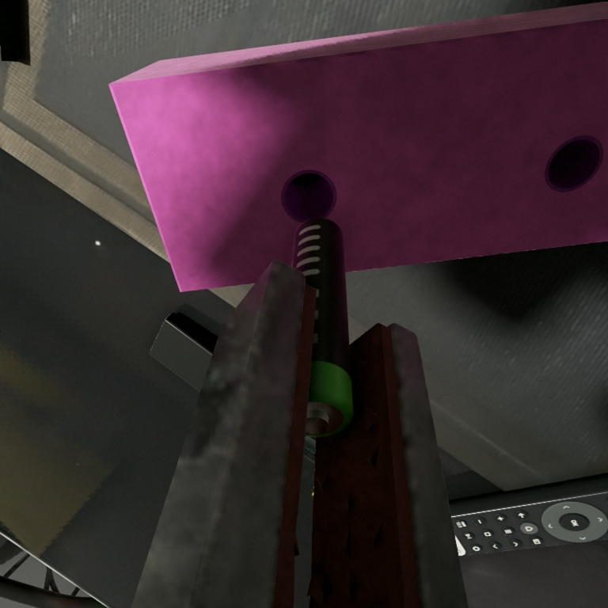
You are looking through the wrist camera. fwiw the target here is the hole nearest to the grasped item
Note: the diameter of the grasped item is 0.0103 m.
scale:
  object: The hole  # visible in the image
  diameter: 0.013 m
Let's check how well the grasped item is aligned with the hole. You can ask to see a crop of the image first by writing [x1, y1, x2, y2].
[180, 110, 460, 390]
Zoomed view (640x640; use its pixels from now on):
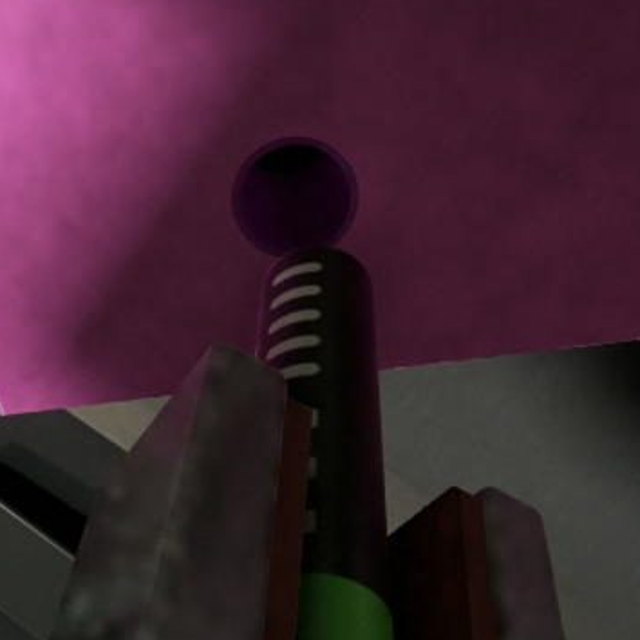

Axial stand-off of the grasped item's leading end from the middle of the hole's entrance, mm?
28 mm

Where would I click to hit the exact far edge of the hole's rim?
(304, 251)

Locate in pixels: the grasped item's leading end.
(317, 291)

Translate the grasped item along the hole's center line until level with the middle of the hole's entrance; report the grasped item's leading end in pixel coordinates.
(298, 182)

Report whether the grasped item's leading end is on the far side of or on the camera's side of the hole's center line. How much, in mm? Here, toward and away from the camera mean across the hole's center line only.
2 mm to the camera's side

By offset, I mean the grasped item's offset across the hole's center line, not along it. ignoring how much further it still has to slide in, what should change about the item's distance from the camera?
make it farther

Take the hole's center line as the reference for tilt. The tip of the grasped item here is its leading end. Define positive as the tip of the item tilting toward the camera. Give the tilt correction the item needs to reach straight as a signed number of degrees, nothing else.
-6

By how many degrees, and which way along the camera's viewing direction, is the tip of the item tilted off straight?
6° toward the camera

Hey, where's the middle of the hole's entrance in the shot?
(295, 200)

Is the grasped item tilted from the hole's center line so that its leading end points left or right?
Right

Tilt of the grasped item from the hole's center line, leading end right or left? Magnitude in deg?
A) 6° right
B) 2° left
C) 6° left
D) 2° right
A

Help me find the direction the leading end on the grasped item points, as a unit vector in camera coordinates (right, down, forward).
[0.04, -0.67, 0.74]

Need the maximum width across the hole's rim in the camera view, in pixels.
112

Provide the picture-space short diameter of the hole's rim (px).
106
